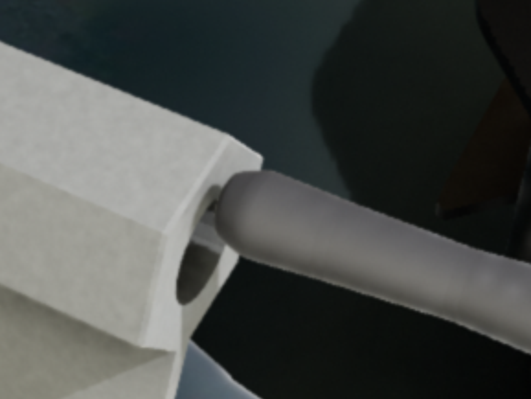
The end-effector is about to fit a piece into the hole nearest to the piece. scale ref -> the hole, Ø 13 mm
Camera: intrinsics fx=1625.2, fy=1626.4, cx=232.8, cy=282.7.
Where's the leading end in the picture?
[220, 201]
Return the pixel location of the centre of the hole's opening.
[205, 249]
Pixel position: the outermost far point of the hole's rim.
[221, 255]
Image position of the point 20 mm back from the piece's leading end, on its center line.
[400, 263]
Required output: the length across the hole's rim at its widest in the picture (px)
122
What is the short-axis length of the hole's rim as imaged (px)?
36
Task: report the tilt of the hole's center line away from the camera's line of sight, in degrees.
72.9
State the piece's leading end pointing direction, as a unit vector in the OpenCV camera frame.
[-0.89, -0.32, 0.32]
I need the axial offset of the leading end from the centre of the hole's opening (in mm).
1.7
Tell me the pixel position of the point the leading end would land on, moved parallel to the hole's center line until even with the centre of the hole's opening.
[206, 195]
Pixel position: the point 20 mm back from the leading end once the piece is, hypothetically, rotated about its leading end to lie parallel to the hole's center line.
[397, 275]
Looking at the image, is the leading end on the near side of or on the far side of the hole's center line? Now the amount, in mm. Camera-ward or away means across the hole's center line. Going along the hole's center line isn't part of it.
7.2 mm to the near side
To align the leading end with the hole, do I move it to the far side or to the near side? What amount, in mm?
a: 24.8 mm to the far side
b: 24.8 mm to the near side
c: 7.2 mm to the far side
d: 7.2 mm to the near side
c
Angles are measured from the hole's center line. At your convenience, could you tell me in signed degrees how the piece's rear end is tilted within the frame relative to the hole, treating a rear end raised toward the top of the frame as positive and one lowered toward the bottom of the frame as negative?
+3.5°
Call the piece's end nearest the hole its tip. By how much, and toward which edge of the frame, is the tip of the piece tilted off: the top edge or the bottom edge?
3.5° toward the bottom edge
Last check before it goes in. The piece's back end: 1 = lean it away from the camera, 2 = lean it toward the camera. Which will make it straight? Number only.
1
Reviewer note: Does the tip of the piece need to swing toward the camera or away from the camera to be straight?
The tip needs to swing 3.0° toward the camera.
